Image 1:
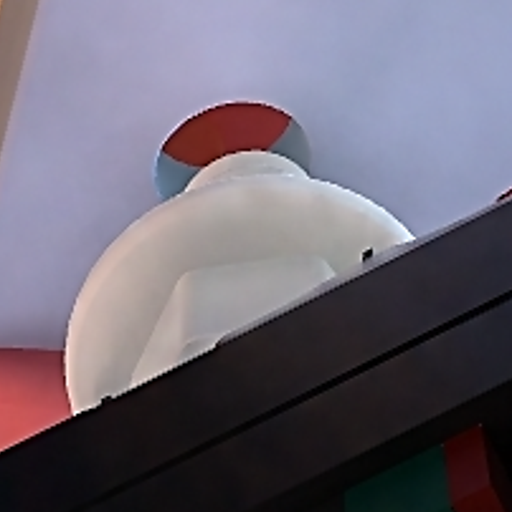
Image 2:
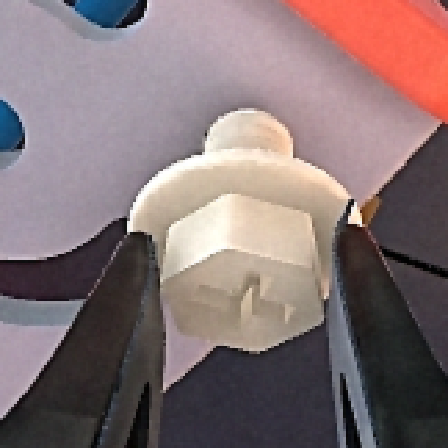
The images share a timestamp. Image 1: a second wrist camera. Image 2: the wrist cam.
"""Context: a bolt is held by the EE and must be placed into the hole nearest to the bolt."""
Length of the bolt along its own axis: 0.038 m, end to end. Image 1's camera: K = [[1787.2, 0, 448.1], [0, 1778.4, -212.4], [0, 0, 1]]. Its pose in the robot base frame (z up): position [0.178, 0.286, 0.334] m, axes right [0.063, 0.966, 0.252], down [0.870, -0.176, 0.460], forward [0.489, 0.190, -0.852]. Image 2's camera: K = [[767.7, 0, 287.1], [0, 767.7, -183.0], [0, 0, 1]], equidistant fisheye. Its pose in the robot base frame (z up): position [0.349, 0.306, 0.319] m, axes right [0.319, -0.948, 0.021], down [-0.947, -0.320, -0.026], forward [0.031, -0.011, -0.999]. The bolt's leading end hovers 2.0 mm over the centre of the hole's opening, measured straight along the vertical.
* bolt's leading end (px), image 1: (250, 203)
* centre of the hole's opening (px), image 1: (233, 165)
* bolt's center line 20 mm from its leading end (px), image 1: (260, 310)
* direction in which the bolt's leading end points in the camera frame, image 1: [-0.15, -0.25, 0.96]
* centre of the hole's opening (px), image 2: (245, 151)
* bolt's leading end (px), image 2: (247, 136)
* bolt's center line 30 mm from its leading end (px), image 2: (241, 262)
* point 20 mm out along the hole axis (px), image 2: (241, 203)
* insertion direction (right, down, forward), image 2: [-0.02, 0.03, 1.00]
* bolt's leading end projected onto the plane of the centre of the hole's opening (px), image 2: (247, 132)
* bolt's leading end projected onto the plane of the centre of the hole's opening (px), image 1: (247, 190)
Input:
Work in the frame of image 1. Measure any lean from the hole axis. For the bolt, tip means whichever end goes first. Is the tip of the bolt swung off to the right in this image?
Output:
Yes.
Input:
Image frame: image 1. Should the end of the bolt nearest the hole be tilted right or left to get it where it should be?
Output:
left
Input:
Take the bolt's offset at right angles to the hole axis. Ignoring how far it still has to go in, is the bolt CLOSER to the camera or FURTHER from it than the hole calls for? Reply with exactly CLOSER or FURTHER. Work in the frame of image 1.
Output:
FURTHER
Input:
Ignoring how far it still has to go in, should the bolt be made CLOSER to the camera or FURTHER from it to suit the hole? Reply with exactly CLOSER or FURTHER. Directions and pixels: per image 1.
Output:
CLOSER
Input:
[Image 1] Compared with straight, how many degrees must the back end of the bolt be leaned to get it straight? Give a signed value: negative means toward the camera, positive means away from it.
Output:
+14°
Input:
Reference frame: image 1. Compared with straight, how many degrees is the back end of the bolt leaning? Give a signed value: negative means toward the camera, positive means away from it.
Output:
-14°
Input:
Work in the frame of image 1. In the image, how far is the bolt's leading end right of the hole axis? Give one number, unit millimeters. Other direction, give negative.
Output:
+0.7
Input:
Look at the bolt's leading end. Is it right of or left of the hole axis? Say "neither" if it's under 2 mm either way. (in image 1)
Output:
neither
